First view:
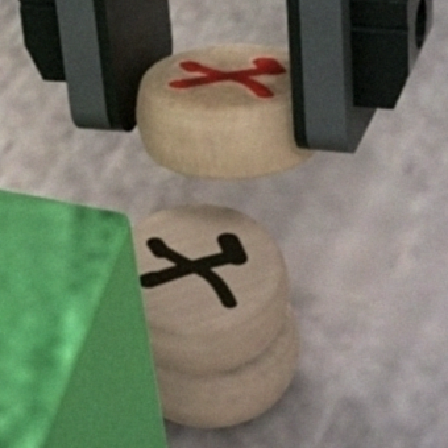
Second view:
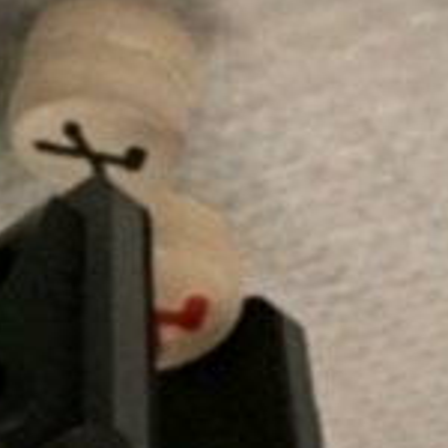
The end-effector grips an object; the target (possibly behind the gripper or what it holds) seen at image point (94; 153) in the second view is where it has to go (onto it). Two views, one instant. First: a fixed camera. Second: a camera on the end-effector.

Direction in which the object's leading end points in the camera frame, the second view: [-0.07, -0.71, 0.70]
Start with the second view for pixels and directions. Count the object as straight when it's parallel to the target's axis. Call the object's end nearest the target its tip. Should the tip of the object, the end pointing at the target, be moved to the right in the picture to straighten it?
Yes
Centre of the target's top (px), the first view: [195, 262]
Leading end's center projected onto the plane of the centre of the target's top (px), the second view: [153, 150]
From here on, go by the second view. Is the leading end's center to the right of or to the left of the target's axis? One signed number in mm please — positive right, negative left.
7.9
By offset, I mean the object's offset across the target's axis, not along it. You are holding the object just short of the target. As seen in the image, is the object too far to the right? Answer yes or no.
Yes
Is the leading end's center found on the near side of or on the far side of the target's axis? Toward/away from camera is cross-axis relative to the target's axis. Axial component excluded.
Near side
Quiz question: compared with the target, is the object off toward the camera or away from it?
Toward it
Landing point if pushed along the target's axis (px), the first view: [239, 230]
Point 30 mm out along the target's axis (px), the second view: [66, 353]
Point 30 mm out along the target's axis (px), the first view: [180, 99]
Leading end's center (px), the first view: [233, 145]
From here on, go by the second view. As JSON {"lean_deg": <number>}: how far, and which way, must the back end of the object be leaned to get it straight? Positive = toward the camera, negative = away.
{"lean_deg": -18}
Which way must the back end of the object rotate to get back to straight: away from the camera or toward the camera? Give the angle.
Away from the camera, 18°
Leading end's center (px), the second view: [141, 255]
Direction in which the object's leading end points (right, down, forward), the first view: [0.08, 0.93, 0.36]
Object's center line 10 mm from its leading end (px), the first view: [230, 74]
